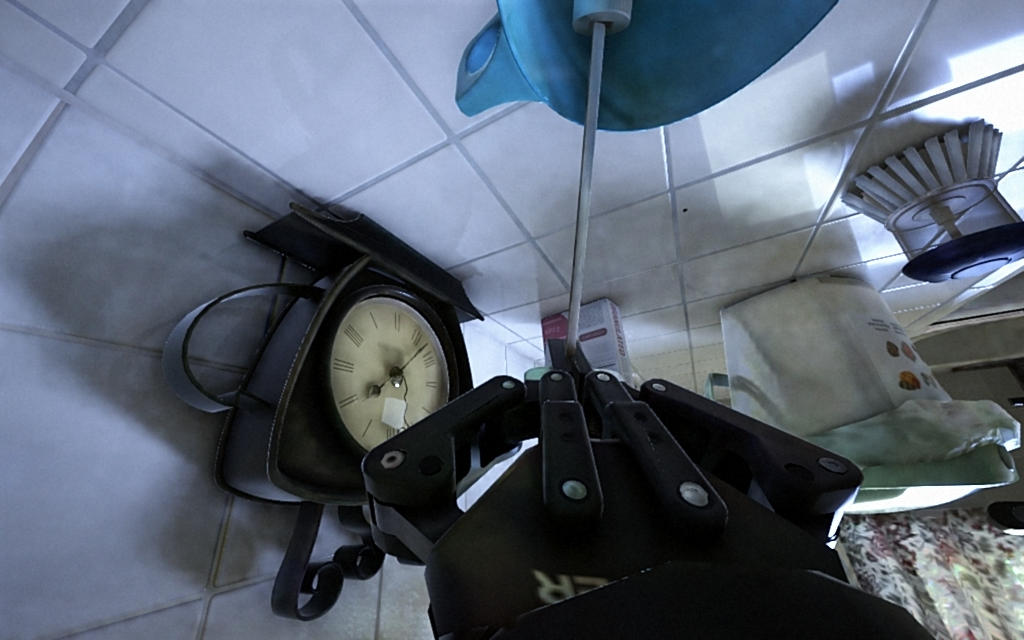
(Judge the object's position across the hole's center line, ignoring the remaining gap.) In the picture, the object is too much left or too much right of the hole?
Too much left
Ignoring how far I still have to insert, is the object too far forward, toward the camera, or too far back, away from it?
It's too far forward.
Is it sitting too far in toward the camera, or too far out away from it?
Too far in toward the camera
